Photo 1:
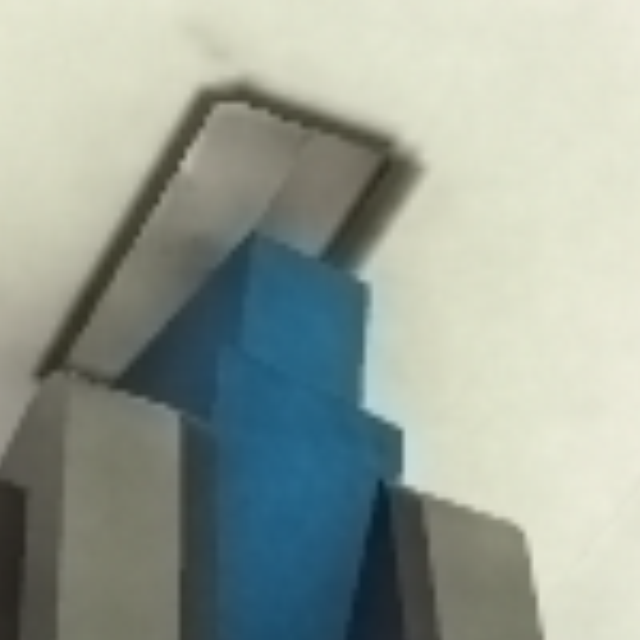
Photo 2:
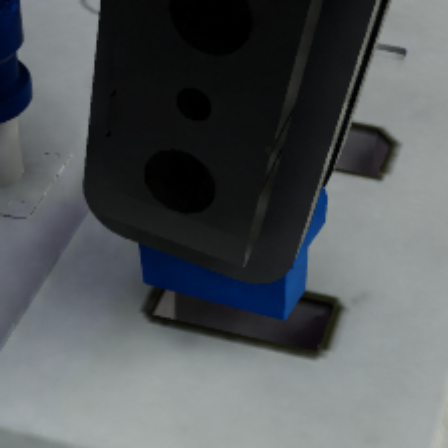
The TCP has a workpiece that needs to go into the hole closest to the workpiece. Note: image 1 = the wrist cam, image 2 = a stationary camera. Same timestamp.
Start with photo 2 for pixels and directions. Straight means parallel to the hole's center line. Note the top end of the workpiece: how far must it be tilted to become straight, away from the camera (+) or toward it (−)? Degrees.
-2°

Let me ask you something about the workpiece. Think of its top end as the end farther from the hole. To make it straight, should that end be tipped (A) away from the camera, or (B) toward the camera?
B

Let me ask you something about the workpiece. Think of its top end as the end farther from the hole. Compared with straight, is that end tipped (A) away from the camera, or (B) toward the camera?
A

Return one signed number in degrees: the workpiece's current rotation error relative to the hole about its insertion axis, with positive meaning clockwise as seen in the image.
7

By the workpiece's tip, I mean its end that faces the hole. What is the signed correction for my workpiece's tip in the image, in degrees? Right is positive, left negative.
-3°

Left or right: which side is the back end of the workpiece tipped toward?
Left

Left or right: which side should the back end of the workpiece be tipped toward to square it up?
Right

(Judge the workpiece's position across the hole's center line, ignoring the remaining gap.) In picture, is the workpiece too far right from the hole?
No

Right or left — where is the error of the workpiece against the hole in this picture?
Left
